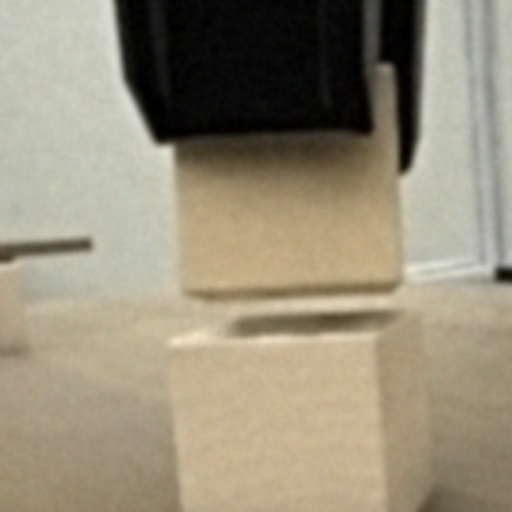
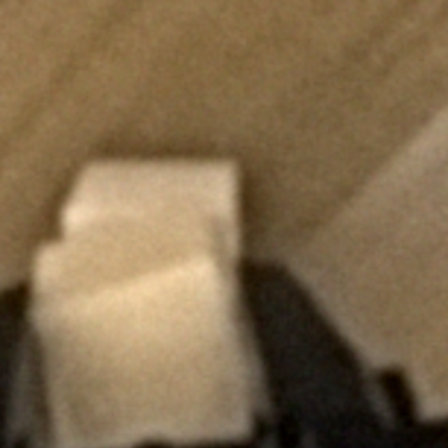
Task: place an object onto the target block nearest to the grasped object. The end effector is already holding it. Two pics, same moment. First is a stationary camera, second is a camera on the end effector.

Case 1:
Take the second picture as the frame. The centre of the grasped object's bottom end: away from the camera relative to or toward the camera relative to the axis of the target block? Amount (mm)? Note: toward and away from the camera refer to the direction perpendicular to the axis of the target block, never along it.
0 mm
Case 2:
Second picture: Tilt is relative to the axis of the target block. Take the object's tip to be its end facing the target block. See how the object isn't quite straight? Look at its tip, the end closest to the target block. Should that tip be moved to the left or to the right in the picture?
Right
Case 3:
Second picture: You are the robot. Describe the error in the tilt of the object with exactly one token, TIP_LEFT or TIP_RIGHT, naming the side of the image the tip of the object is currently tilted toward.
TIP_LEFT
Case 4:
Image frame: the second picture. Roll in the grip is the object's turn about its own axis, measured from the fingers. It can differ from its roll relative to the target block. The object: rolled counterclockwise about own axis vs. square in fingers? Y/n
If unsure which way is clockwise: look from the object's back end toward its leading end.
yes
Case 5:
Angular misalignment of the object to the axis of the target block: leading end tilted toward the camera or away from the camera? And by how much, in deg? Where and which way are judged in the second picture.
away, 3°
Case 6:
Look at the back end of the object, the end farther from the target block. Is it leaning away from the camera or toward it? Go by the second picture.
Toward it
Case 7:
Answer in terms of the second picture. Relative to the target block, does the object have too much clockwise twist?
No.
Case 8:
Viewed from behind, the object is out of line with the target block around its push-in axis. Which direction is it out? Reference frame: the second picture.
Counterclockwise
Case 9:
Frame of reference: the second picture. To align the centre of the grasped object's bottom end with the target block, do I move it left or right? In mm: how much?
0 mm
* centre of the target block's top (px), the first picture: [302, 323]
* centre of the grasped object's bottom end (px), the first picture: [298, 295]
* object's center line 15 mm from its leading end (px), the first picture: [292, 186]
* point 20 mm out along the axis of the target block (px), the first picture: [291, 178]
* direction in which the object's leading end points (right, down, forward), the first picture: [0.05, 1.00, -0.02]
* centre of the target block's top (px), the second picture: [148, 288]
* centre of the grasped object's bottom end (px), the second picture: [145, 296]
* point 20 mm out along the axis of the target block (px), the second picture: [136, 339]
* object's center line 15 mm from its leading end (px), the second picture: [147, 333]
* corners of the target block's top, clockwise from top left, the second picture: [62, 211], [230, 211], [231, 363], [72, 361]
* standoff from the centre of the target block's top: 4 mm
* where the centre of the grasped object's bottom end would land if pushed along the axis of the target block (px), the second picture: [147, 287]
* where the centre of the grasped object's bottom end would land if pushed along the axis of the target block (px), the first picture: [300, 323]
